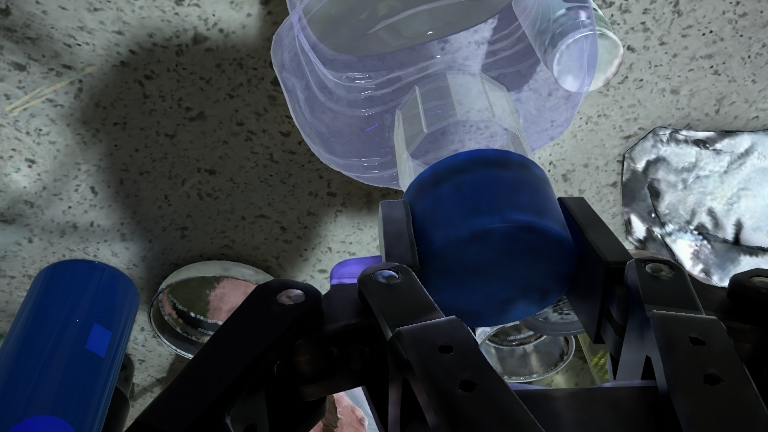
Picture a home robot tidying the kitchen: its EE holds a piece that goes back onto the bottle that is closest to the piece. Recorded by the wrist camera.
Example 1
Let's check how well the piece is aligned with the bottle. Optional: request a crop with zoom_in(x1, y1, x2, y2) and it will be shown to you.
zoom_in(330, 40, 640, 350)
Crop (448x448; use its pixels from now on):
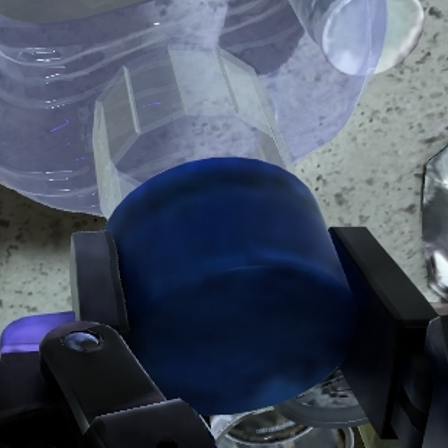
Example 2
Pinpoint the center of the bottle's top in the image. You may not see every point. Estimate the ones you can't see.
(196, 190)
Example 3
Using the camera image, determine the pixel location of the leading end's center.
(208, 237)
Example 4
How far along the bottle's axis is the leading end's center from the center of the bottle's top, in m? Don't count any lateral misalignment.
0.003 m
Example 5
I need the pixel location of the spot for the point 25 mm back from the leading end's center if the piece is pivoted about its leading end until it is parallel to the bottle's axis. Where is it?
(233, 332)
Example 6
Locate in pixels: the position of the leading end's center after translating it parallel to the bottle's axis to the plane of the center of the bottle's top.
(206, 228)
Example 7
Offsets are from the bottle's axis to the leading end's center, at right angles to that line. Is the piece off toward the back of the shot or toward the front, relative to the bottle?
Toward the back
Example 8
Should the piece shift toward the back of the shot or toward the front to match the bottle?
Toward the front
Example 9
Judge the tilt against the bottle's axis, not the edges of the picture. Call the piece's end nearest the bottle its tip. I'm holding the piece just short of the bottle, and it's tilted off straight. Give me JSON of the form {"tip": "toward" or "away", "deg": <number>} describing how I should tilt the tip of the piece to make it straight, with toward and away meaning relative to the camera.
{"tip": "away", "deg": 6}
